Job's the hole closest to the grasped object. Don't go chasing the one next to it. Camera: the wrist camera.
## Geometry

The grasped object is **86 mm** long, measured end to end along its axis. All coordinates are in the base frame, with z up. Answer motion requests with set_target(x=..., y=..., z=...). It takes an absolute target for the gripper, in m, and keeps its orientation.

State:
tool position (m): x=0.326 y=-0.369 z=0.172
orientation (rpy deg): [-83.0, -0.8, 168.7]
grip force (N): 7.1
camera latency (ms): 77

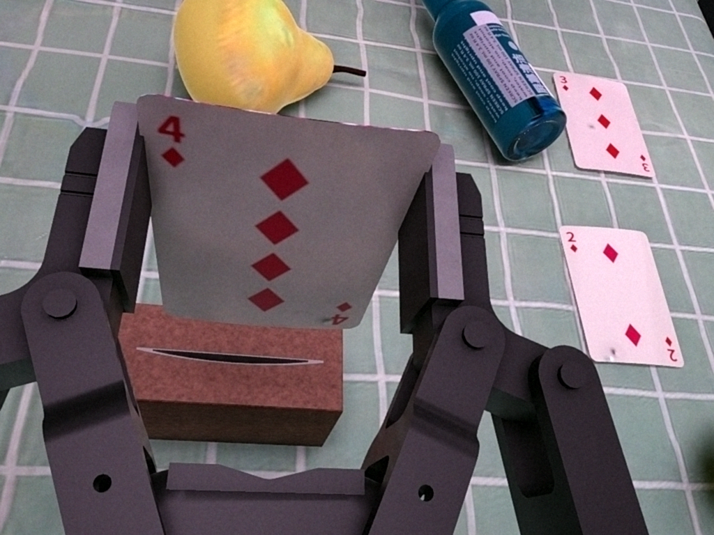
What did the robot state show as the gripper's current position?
x=0.326 y=-0.369 z=0.172
